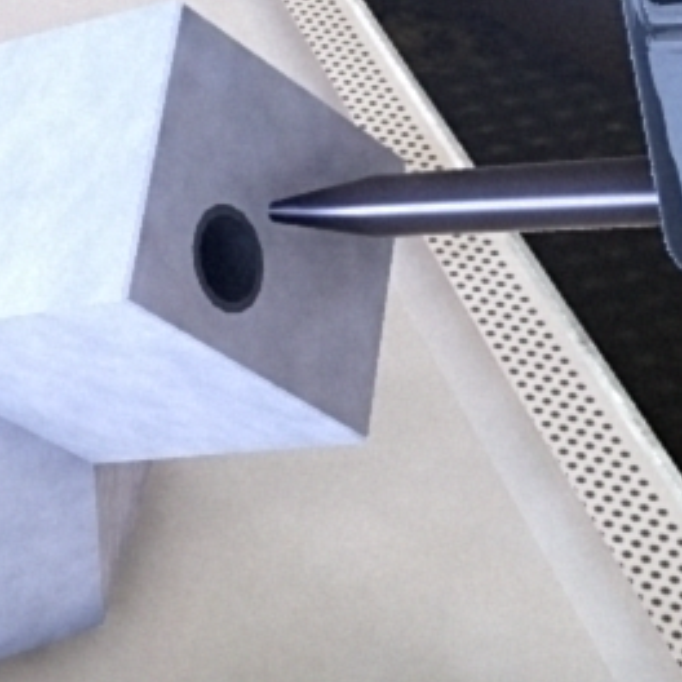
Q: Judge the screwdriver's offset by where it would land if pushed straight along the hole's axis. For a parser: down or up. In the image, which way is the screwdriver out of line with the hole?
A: up

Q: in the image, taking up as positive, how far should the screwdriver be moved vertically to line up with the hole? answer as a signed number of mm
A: -3.6 mm

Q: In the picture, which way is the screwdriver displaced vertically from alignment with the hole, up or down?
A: Up

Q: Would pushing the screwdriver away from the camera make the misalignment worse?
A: Yes

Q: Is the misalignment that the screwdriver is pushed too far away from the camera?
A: Yes

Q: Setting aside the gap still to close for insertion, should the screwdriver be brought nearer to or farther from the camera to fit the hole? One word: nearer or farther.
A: nearer

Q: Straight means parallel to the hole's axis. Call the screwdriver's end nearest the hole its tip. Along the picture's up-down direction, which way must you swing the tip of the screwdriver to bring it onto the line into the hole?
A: Downward
